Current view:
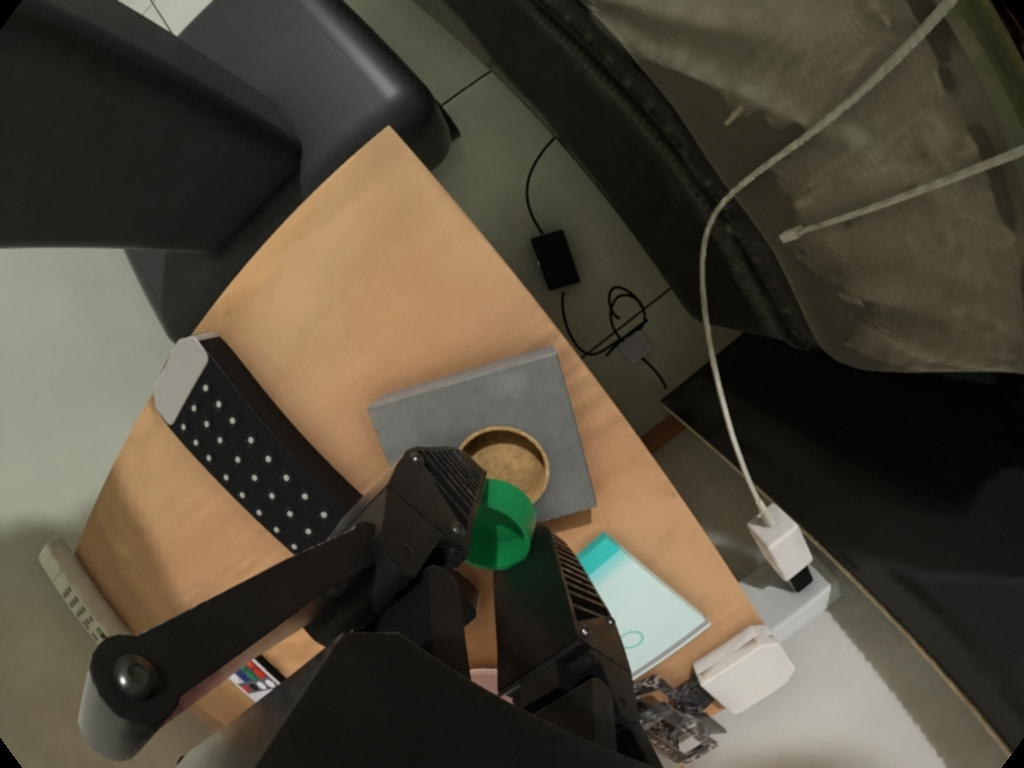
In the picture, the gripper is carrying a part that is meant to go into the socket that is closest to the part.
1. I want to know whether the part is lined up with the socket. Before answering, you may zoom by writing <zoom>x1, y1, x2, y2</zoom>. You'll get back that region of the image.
<zoom>360, 340, 600, 580</zoom>
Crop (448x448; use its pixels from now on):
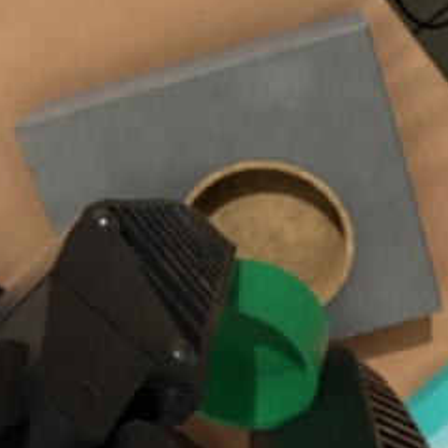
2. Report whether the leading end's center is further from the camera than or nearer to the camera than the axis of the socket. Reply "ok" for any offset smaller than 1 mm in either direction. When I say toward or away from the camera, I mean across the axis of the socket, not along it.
further
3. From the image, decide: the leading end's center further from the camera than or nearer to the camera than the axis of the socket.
further
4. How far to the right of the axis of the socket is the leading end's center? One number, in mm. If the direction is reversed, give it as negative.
-0.4
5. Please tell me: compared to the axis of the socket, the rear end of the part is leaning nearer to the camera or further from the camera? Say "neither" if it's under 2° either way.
further
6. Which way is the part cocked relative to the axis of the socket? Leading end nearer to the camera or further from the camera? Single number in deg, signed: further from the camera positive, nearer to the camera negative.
-11
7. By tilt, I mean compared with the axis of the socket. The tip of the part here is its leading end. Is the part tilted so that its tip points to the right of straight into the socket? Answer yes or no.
yes
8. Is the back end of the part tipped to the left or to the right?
left
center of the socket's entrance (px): (262, 246)
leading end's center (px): (251, 319)
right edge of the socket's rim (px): (346, 256)
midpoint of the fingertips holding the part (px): (243, 329)
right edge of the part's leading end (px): (329, 335)
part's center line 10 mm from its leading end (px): (239, 352)
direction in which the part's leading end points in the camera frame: [0.19, -0.36, 0.91]
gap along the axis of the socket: 7.5 mm
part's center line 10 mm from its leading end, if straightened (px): (248, 345)
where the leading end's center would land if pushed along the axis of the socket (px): (253, 301)
